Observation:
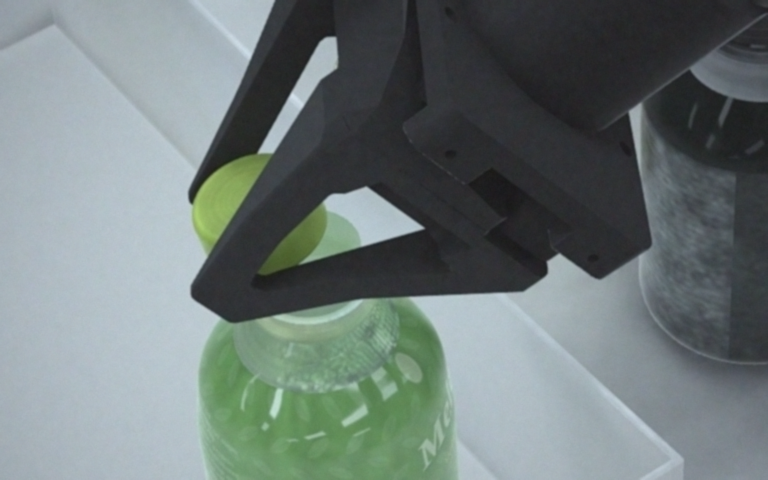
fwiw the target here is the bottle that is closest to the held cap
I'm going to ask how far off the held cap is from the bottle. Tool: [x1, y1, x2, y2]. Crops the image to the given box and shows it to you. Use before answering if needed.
[90, 30, 410, 350]
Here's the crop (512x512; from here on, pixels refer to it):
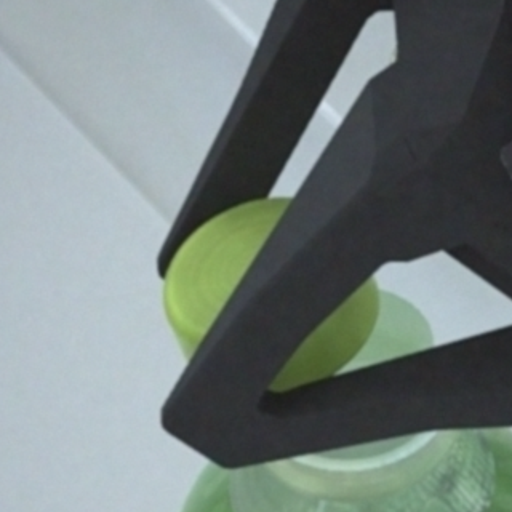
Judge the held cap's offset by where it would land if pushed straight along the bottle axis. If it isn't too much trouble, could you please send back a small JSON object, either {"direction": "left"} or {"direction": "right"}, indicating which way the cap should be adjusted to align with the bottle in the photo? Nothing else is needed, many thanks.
{"direction": "right"}
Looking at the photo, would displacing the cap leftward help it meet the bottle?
No
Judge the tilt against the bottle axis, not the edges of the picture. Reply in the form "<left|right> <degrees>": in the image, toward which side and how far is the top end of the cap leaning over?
left 12.6
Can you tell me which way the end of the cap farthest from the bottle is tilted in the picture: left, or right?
Left
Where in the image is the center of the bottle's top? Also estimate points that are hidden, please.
(347, 348)
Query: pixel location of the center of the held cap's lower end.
(281, 321)
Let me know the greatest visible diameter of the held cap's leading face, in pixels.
207 px
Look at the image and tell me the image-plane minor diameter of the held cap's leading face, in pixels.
143 px
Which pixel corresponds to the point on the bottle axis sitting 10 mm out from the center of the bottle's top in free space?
(342, 302)
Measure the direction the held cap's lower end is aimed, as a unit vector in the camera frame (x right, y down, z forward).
[0.27, 0.65, 0.71]
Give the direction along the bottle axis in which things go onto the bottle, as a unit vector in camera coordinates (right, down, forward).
[0.06, 0.68, 0.73]
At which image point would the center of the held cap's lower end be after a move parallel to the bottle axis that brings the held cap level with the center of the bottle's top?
(285, 354)
